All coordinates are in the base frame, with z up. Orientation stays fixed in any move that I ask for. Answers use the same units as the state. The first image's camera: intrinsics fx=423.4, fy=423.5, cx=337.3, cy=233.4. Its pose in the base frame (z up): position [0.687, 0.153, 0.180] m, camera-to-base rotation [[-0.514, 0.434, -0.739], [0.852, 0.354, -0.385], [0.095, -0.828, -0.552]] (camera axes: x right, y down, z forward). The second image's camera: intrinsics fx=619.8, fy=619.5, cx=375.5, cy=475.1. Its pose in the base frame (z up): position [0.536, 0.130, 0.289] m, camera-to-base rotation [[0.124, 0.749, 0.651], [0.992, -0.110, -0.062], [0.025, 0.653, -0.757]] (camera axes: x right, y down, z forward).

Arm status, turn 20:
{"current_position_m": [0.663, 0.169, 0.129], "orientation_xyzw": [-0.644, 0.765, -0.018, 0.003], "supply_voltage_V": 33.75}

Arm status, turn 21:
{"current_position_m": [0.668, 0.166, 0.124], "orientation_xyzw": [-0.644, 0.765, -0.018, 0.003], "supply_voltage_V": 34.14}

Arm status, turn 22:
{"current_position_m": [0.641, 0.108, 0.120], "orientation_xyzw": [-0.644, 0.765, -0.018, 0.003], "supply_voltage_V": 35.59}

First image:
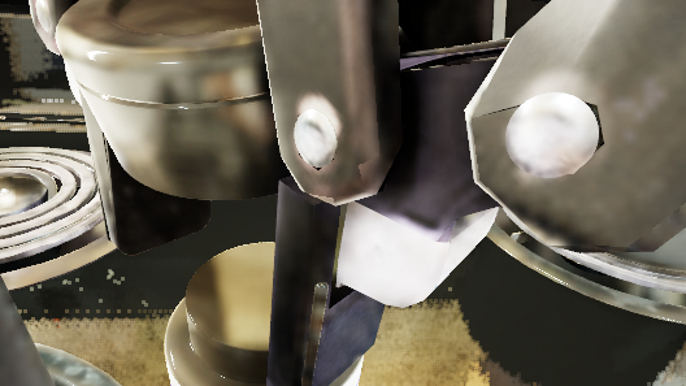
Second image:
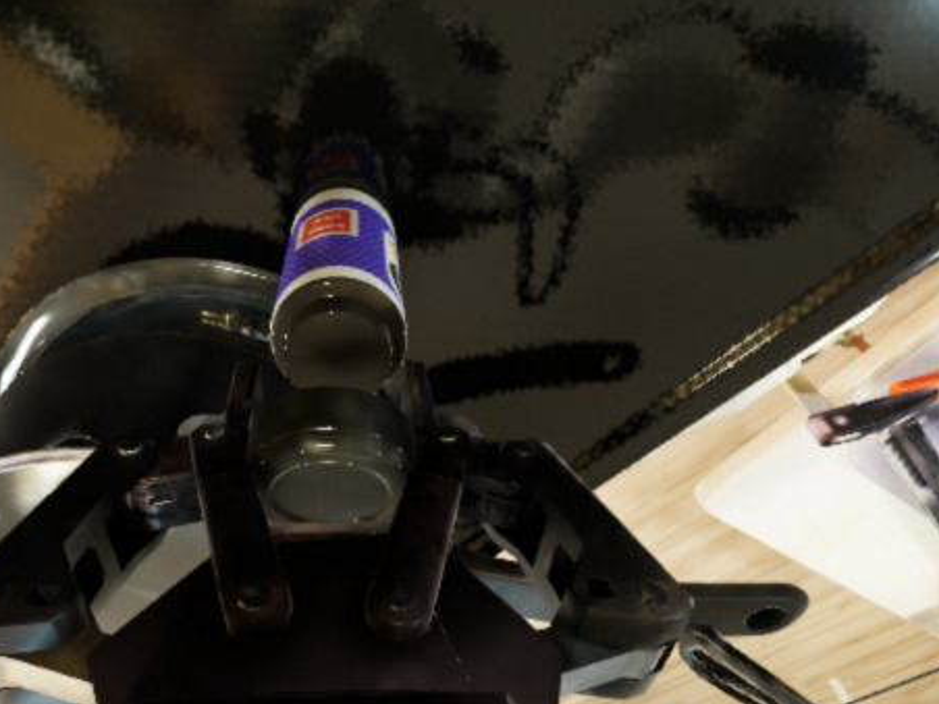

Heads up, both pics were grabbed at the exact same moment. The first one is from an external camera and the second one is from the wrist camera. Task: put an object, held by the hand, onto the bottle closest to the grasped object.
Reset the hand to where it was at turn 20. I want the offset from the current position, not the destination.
[0.022, 0.061, 0.009]

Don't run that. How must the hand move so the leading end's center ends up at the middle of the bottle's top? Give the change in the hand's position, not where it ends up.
[-0.002, 0.001, -0.038]

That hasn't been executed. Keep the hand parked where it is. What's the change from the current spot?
[0.000, 0.000, 0.000]
